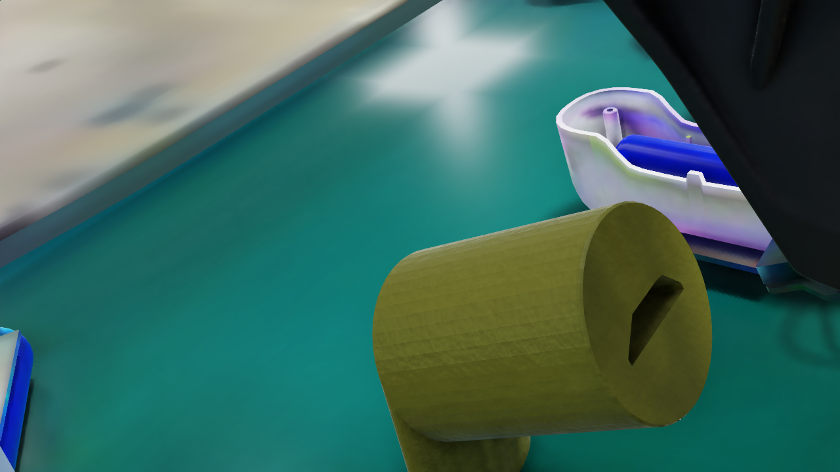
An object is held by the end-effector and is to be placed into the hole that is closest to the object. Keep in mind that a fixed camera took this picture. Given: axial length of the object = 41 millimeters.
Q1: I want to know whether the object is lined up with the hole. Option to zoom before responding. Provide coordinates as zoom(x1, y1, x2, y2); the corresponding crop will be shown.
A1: zoom(530, 150, 830, 450)
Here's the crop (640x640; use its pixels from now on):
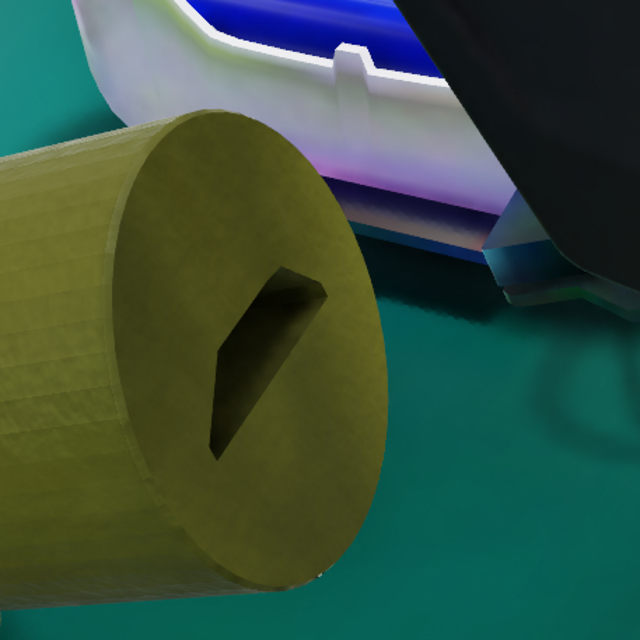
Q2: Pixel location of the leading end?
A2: [510, 241]
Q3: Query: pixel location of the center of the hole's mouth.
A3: [258, 345]
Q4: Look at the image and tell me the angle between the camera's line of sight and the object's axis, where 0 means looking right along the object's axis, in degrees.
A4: 63
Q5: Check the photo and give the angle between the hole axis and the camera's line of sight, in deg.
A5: 57
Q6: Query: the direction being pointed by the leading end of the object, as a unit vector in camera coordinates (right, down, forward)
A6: [-0.71, 0.17, 0.68]
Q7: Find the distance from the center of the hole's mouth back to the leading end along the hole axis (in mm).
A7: 19.1
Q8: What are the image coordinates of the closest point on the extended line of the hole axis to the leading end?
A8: [483, 311]
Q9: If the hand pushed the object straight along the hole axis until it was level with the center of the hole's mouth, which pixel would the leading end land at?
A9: [289, 280]
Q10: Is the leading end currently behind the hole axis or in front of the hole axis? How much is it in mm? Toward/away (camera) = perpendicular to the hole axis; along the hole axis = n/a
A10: 5.9 mm behind
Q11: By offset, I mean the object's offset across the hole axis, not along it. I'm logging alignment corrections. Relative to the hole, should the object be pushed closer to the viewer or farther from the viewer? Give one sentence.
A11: It should be pushed closer to the viewer.
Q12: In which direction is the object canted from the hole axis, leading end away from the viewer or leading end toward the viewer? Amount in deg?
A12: 1 deg toward
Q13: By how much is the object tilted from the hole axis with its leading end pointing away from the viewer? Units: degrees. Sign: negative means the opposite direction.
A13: -1
